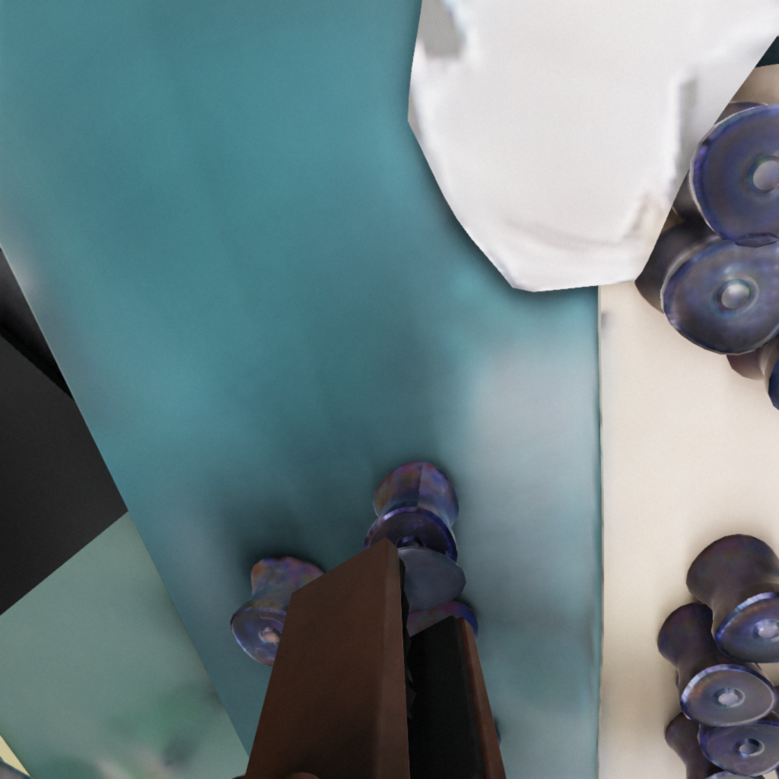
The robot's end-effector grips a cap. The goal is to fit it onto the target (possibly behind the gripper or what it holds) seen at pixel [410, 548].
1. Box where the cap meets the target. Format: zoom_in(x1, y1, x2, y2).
zoom_in(330, 450, 530, 650)
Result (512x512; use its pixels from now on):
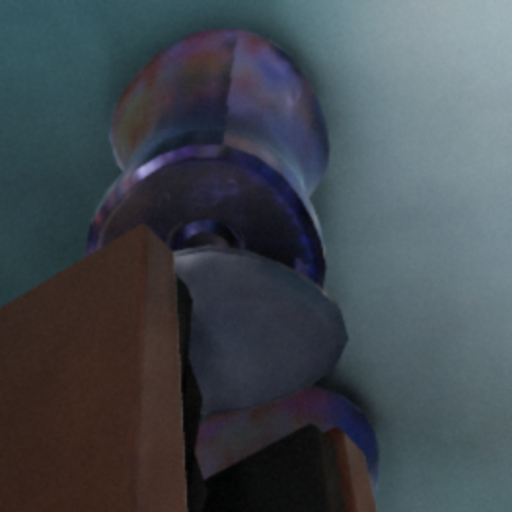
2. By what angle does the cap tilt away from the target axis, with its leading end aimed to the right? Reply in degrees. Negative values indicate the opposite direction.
-5
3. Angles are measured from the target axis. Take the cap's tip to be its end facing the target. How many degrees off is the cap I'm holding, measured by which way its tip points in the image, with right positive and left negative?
-5°
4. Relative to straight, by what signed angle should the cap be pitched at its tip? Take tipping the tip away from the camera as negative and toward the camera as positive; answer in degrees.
-3°
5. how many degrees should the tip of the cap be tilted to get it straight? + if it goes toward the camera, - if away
-3°
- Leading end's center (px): (228, 327)
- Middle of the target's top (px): (206, 252)
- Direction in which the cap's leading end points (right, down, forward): [0.03, -0.49, 0.87]
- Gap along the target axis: 9.8 mm
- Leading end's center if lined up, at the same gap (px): (197, 326)
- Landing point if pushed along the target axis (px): (235, 253)
